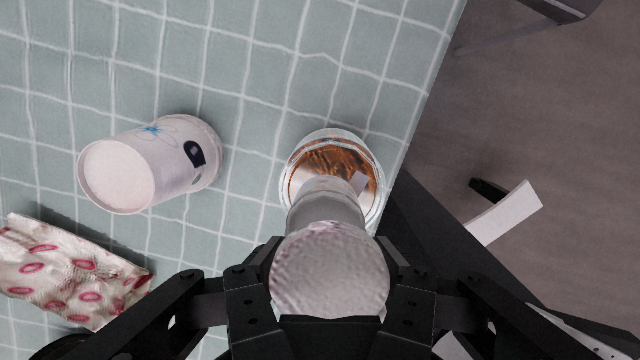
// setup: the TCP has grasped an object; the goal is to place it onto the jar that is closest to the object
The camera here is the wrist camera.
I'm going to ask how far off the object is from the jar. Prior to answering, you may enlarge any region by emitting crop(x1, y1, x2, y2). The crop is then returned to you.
crop(210, 110, 440, 340)
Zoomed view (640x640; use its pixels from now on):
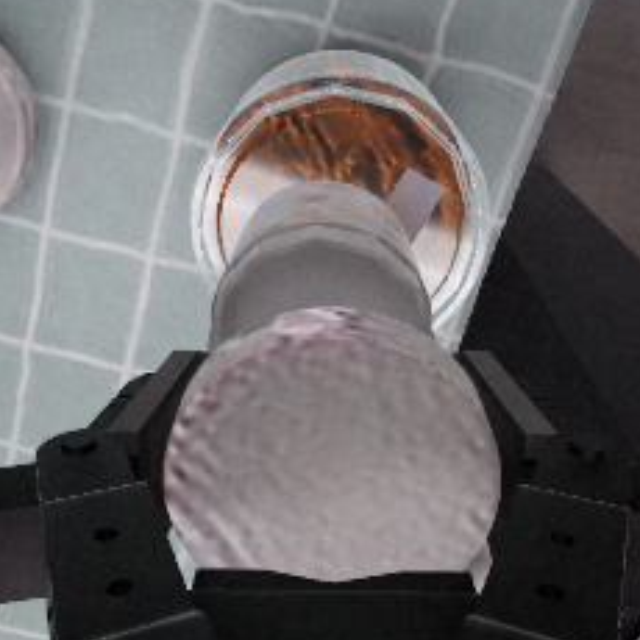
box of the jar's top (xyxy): [209, 239, 433, 441]
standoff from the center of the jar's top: 32.0 mm
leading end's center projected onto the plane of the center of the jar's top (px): [331, 356]
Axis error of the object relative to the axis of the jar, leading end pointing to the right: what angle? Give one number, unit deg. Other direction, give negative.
-1
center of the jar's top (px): [320, 344]
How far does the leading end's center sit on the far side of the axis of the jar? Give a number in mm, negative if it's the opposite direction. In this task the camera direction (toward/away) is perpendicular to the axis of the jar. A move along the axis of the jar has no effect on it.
2.7
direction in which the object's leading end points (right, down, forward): [0.03, -0.29, 0.96]
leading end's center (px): [330, 449]
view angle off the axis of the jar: 29°
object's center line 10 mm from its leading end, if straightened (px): [330, 487]
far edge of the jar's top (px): [318, 442]
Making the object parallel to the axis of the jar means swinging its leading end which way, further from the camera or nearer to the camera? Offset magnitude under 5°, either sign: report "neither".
neither
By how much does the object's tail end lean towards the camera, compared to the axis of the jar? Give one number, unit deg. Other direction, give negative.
1
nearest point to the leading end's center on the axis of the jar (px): [317, 435]
